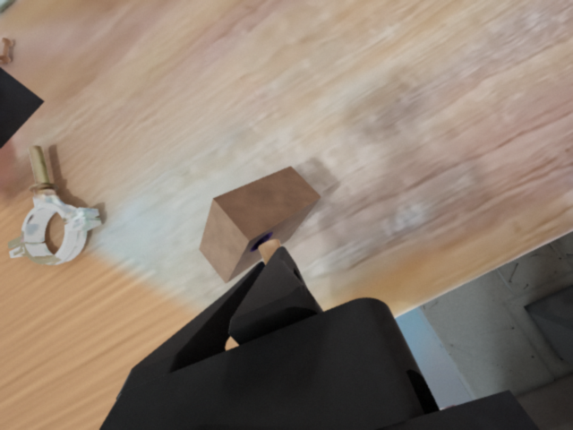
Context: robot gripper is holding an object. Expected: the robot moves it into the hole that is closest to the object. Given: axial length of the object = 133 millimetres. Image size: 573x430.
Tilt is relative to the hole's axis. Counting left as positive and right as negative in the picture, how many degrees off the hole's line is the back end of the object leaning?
20°

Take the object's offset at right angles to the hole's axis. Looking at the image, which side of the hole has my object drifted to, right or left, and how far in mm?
Right, 2.3 mm

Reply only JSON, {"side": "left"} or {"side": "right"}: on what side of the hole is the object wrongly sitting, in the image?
{"side": "right"}
